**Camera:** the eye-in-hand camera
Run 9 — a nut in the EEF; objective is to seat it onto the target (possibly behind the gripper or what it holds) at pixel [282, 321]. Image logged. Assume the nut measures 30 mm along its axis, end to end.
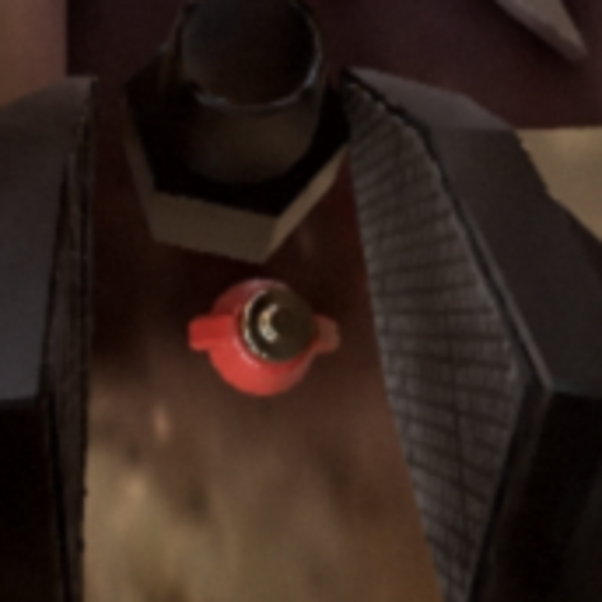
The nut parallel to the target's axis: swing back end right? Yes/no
yes
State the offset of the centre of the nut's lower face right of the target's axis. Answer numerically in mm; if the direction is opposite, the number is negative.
-12
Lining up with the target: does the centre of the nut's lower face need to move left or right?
right
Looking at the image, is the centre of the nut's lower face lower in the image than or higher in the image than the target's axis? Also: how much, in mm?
higher, 14 mm
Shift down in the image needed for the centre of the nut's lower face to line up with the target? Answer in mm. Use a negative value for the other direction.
+14
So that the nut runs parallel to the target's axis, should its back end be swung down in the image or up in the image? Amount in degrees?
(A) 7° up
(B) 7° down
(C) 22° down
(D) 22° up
B
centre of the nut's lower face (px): (225, 165)
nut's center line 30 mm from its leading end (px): (249, 43)
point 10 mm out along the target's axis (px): (294, 313)
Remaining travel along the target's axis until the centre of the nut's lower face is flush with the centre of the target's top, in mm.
Hard to tell when looking along the axis: about 32 to 49 mm. A look from the side would settle it.
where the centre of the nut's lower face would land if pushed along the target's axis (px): (198, 226)
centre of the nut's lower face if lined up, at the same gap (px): (335, 285)
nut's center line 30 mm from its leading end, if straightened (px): (262, 80)
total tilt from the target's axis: 7°
